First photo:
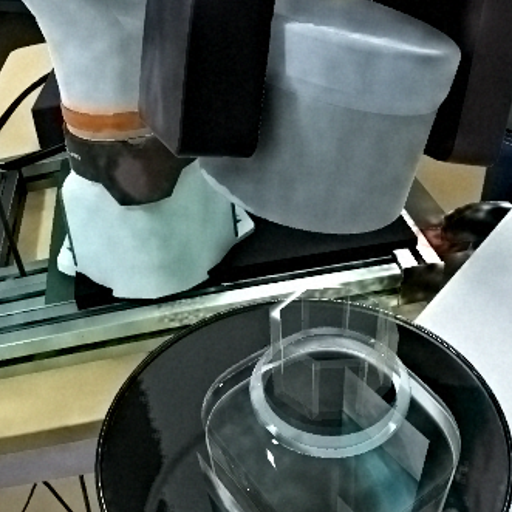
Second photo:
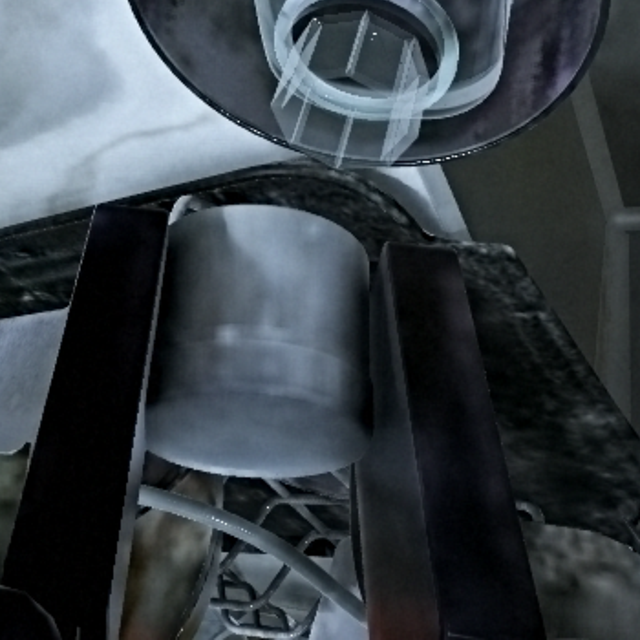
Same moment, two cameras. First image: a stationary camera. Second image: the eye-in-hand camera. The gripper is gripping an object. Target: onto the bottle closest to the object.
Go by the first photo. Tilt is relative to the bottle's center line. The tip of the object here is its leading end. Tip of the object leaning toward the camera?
Yes

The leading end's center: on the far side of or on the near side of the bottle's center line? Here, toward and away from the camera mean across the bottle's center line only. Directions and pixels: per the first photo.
near side

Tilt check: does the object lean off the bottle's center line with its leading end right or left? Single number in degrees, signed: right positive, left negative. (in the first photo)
-14

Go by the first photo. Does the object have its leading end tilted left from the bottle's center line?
yes

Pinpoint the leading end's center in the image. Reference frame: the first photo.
(302, 175)

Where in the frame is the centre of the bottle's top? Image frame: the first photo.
(332, 321)

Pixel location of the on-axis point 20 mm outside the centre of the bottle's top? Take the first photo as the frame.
(337, 192)

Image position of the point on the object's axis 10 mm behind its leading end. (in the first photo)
(325, 92)

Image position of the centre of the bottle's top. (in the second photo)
(342, 121)

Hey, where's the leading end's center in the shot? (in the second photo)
(259, 262)

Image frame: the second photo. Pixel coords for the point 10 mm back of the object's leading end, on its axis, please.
(254, 350)

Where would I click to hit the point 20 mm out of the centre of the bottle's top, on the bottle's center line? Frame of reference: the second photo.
(304, 251)

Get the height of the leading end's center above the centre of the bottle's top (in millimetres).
23.1

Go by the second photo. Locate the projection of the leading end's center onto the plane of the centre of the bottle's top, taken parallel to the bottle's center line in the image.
(309, 111)

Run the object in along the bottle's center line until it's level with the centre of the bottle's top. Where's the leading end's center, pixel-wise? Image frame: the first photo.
(303, 328)

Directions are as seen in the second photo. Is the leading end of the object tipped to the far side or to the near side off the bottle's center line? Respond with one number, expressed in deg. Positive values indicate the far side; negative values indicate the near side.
-3

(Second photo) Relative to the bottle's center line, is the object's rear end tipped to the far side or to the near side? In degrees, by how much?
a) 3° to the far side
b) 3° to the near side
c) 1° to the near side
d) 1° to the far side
a
